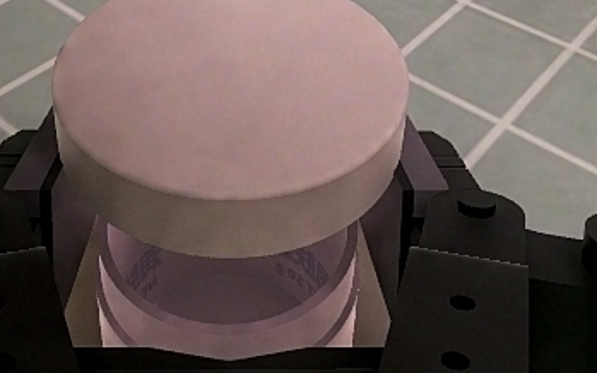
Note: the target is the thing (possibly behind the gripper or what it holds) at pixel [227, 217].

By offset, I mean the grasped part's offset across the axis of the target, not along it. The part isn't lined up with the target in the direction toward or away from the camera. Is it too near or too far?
Too near
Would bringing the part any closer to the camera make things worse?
Yes
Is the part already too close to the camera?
Yes
